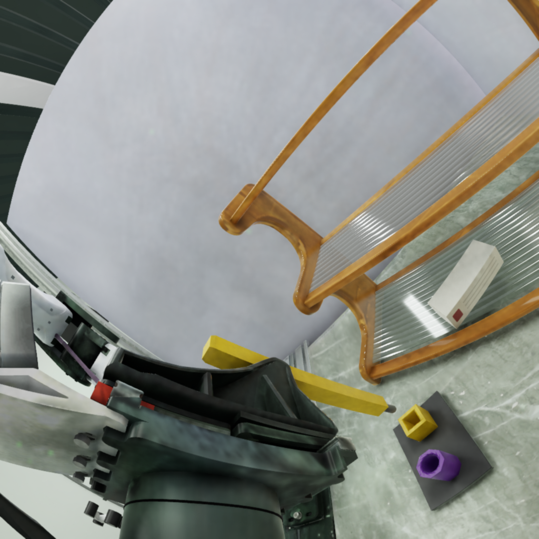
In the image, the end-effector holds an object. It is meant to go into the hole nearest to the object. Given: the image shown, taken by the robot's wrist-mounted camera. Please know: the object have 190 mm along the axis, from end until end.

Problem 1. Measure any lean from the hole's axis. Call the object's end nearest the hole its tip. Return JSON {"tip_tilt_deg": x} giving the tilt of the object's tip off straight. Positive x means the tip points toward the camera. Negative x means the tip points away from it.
{"tip_tilt_deg": -2}
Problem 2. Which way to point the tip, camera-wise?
Toward the camera.
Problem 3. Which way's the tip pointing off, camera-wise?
Away from the camera.
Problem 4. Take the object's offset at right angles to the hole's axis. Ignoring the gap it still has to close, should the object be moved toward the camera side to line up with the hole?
Yes
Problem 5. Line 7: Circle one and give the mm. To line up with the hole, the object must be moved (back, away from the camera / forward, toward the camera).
Forward, toward the camera, 4 mm
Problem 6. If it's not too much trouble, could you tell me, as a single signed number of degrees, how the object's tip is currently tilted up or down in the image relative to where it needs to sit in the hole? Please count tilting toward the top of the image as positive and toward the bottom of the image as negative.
+8°
